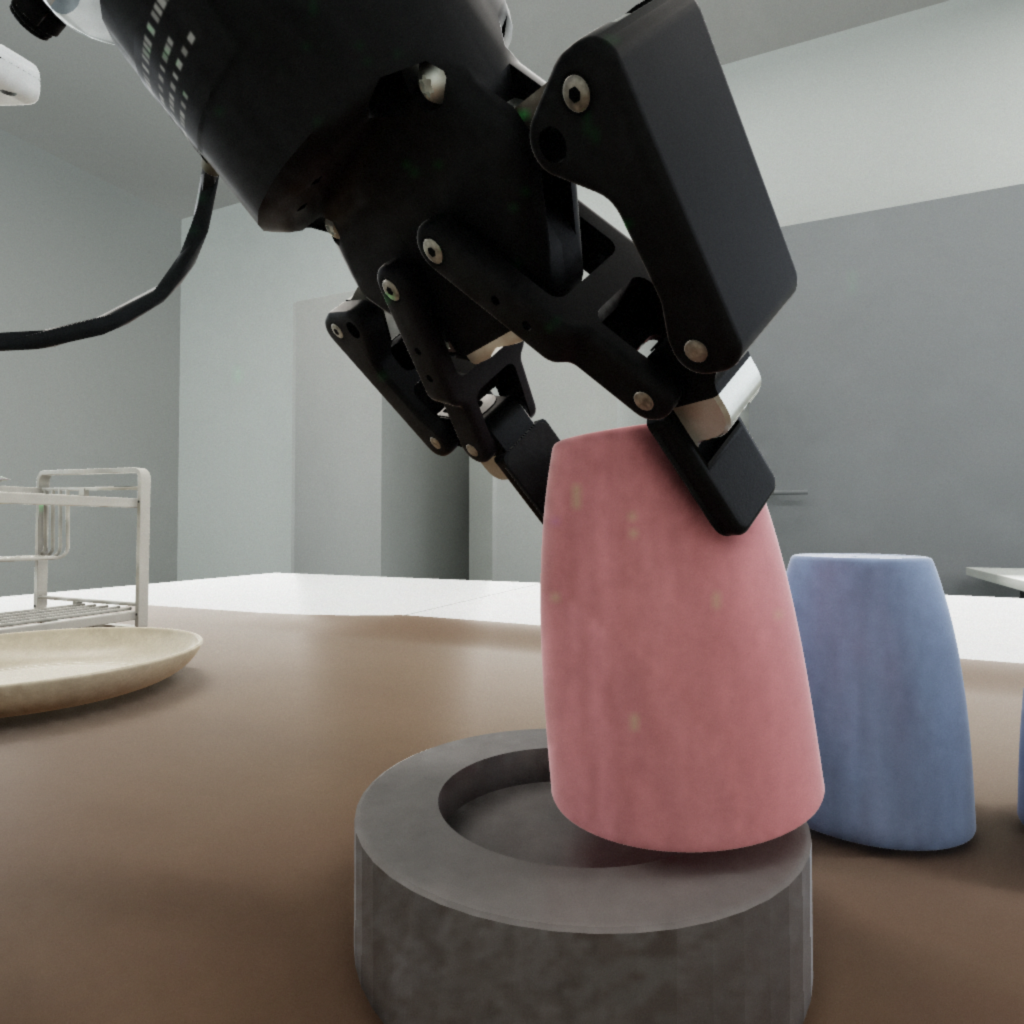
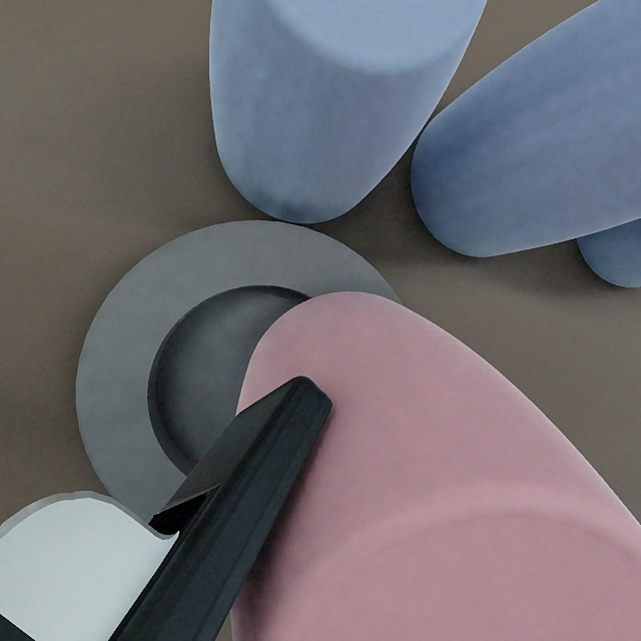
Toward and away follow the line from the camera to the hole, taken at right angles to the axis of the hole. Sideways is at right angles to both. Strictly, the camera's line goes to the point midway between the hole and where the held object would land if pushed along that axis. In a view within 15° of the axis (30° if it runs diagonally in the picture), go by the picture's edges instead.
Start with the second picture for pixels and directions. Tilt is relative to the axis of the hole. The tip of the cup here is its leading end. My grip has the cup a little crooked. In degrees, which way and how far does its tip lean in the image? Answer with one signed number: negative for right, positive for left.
-7.2°
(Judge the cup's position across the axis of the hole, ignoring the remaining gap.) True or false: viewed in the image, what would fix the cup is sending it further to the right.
False
